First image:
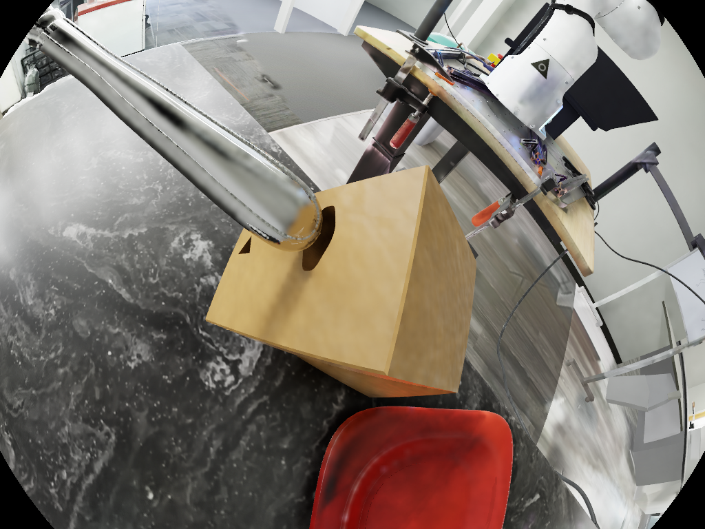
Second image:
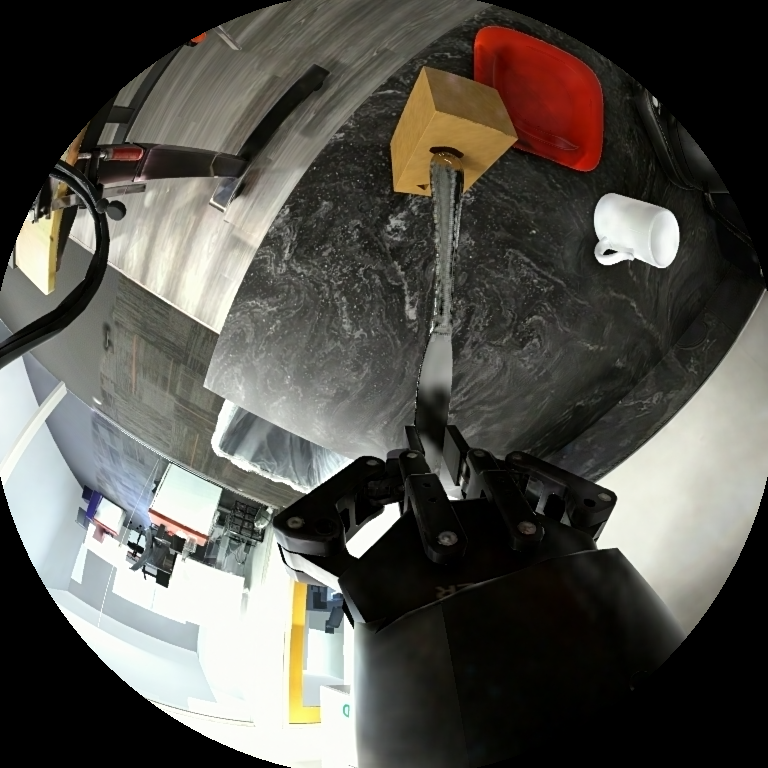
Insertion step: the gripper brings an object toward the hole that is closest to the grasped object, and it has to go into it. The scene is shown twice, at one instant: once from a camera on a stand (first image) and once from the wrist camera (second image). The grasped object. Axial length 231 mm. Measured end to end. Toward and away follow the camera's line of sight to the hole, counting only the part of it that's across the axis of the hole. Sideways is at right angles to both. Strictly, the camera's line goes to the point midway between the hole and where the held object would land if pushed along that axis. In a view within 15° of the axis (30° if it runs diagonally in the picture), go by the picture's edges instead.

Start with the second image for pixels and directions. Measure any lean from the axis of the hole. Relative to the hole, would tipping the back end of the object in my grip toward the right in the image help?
Yes
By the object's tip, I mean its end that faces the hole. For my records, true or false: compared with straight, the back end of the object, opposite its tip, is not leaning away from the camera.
False
